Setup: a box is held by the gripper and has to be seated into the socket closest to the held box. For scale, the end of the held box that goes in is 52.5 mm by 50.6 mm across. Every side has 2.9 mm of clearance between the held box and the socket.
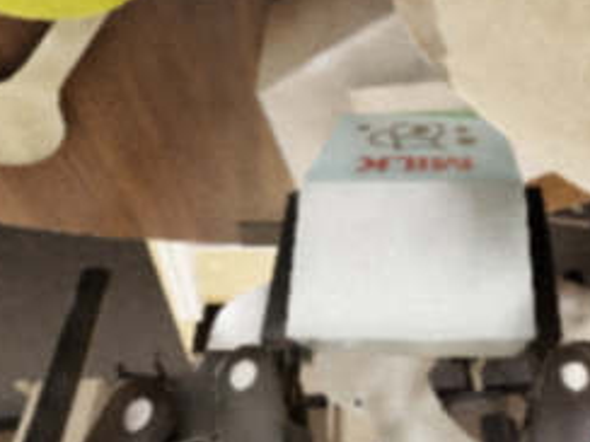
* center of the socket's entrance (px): [428, 137]
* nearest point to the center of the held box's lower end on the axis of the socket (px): [433, 174]
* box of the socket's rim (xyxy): [334, 73, 513, 188]
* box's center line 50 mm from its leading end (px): [414, 265]
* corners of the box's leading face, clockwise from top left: [340, 112], [497, 108], [496, 240], [353, 243]
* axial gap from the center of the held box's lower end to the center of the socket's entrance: 16.8 mm
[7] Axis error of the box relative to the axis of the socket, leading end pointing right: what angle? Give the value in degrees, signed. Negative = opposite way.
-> 5
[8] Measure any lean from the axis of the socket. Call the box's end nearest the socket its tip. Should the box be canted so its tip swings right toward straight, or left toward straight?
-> Left
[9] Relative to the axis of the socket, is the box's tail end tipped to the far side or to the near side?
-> near side
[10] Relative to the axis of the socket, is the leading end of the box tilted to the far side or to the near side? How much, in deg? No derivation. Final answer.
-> far side, 31 degrees
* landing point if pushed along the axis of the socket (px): [417, 141]
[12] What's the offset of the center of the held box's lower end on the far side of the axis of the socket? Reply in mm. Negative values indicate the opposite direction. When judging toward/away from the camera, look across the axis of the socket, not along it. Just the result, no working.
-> 1.7
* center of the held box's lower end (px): [421, 179]
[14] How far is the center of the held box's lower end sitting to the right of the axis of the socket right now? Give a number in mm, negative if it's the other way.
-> -4.2
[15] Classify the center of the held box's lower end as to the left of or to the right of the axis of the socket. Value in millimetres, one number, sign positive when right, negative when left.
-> -4.2
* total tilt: 31 degrees
